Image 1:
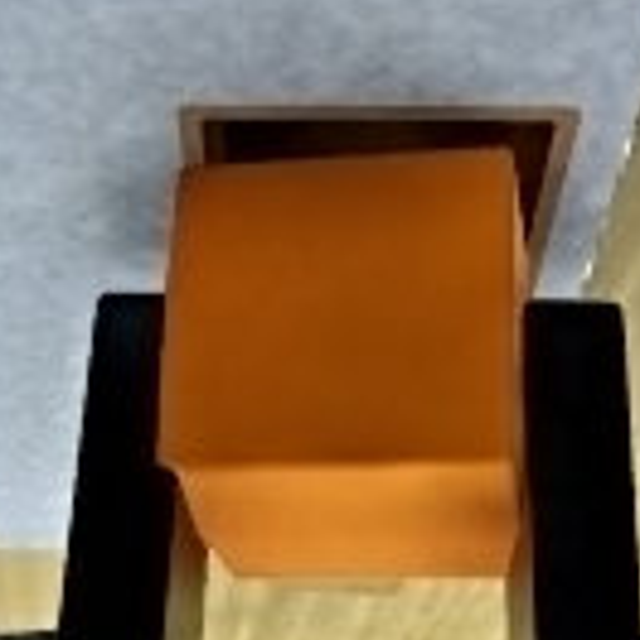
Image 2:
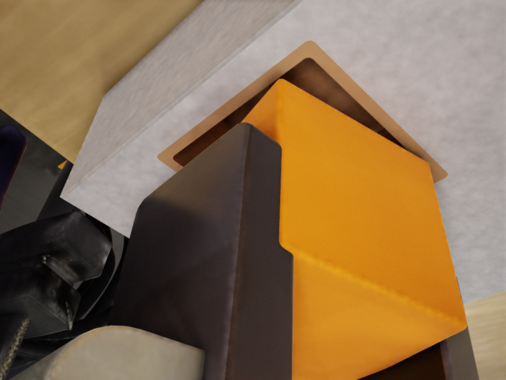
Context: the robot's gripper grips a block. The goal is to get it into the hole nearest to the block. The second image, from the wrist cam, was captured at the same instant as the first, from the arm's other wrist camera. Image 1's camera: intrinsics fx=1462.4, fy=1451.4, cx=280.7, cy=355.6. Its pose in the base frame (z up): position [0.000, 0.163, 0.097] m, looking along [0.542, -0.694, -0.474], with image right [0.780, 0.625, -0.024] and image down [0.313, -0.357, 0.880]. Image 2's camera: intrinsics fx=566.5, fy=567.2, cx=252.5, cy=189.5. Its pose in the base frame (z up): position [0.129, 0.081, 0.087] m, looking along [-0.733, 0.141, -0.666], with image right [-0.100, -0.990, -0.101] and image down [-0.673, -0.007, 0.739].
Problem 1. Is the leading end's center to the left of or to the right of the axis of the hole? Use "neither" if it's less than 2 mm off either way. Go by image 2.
neither

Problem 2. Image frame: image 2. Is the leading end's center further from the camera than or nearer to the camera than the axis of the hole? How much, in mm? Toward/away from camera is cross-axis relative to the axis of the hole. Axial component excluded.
Further, 0.3 mm

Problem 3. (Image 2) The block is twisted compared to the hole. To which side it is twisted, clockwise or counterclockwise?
Counterclockwise

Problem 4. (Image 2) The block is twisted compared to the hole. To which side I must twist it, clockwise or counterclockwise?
Clockwise

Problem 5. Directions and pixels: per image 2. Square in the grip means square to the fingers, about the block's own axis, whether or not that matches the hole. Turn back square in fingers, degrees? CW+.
+9°

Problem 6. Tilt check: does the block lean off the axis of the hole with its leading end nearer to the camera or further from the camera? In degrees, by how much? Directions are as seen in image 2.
0°

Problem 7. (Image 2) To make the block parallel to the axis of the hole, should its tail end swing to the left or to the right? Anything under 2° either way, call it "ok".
Left

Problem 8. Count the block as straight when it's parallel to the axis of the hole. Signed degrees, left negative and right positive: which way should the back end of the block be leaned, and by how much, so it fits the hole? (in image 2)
-4°

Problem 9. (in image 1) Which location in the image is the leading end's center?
(367, 239)

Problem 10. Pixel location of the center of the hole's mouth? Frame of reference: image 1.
(371, 219)

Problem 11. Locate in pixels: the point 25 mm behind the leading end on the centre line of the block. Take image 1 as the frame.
(355, 520)

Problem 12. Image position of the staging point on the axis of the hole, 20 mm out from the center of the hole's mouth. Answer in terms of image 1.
(372, 432)

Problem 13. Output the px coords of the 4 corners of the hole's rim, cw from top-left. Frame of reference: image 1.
(199, 118), (557, 121), (512, 303), (219, 300)

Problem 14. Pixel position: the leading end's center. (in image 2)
(300, 177)

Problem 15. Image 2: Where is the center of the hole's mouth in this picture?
(299, 166)

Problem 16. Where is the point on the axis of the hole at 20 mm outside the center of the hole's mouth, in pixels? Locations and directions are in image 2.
(292, 280)

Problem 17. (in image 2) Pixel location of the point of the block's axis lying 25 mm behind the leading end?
(303, 333)

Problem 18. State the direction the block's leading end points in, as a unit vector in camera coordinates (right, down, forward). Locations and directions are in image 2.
[0.04, -0.74, 0.67]

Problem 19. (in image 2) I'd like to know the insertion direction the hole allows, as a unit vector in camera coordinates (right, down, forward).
[0.10, -0.74, 0.67]

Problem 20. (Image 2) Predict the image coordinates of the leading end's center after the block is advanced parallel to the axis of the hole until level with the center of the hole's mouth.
(300, 167)

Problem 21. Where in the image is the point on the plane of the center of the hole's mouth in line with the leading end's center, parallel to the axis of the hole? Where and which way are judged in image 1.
(367, 219)

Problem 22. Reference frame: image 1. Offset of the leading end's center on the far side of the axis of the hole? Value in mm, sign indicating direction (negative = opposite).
-0.1

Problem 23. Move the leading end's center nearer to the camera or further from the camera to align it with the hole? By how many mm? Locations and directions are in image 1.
Further, 0.1 mm
